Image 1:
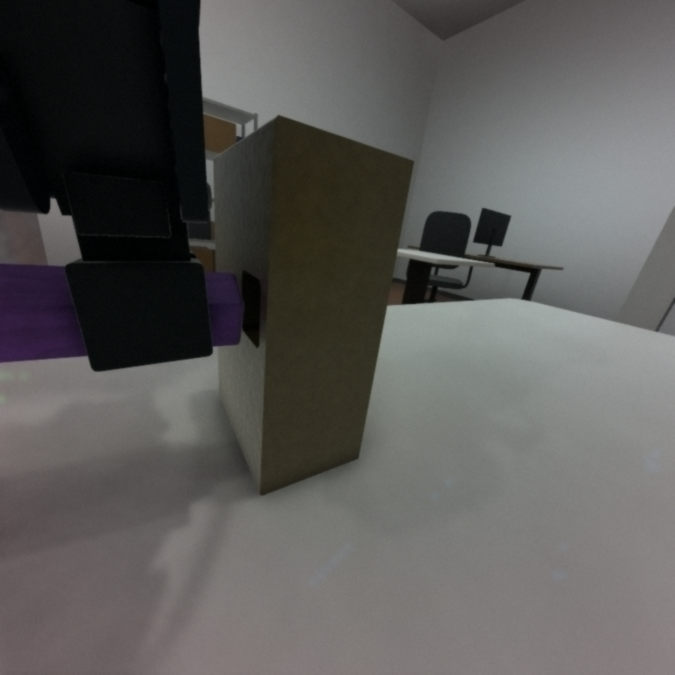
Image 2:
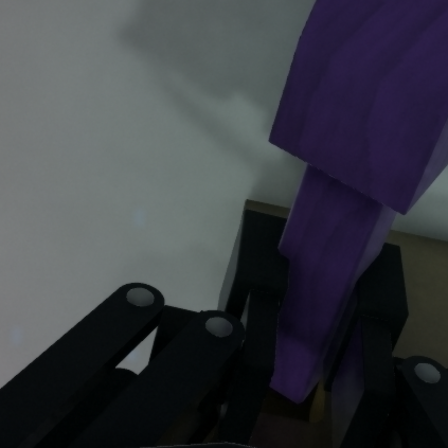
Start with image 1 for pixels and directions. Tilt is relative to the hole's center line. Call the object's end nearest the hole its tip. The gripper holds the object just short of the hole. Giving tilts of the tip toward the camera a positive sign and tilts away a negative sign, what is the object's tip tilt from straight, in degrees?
+3.5°
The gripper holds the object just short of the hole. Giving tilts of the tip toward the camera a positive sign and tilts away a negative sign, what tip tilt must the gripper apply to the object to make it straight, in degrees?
-3.5°
